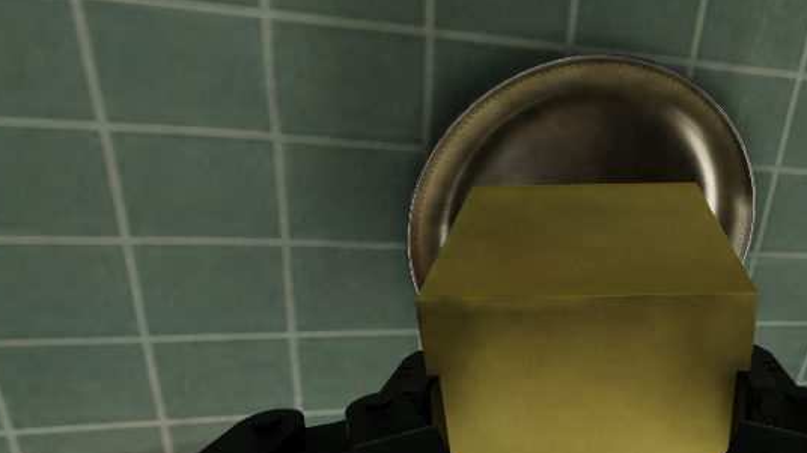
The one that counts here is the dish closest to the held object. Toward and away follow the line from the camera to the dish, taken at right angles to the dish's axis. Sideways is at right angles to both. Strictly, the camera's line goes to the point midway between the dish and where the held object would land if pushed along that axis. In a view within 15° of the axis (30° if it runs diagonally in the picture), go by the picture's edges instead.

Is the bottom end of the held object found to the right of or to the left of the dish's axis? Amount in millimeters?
Left, 10.2 mm
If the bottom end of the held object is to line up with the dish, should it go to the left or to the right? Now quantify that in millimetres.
Right, 10.2 mm
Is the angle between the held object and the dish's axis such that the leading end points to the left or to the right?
Right
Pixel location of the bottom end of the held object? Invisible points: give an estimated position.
(584, 282)
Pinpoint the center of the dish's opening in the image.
(592, 240)
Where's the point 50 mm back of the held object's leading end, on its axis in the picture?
(586, 376)
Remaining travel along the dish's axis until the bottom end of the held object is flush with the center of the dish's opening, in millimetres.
27.3 mm
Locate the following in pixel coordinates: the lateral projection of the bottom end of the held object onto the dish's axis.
(614, 272)
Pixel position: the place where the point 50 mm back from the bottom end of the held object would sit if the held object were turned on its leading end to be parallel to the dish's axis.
(634, 371)
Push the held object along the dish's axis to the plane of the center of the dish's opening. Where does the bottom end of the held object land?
(566, 248)
